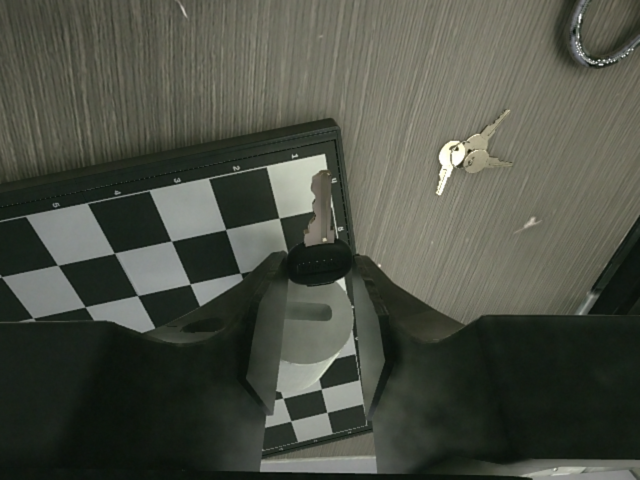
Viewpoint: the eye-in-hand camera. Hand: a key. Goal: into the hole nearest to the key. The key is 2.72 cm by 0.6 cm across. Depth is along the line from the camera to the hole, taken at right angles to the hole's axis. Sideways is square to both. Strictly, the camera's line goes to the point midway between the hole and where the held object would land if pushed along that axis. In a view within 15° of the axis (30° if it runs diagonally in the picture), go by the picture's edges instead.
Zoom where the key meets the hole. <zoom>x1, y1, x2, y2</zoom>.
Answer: <zoom>260, 140, 470, 350</zoom>
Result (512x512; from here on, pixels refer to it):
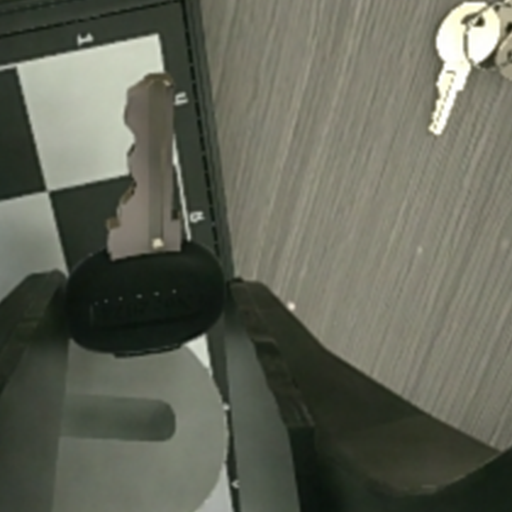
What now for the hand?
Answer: Swing the key's back end 12° right and 5° away from the camera, pivoting on its leading end. Twist it 7° clockwise, as seen from its back end. Shift the key 1.6 mm left. Then slide it straight in.
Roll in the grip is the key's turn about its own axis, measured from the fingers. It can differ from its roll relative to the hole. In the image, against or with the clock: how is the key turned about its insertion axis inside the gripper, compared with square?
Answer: against the clock
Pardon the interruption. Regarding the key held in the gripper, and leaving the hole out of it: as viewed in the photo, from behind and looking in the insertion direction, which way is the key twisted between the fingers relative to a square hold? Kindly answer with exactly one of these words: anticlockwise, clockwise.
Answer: anticlockwise
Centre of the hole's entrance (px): (102, 416)
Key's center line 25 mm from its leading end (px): (144, 262)
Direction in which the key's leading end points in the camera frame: [0.00, 0.59, 0.81]
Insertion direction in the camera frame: [-0.23, 0.58, 0.78]
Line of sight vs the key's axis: 30°
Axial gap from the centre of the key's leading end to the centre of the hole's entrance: 30.4 mm
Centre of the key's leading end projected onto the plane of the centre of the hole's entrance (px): (111, 416)
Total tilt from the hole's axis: 13°
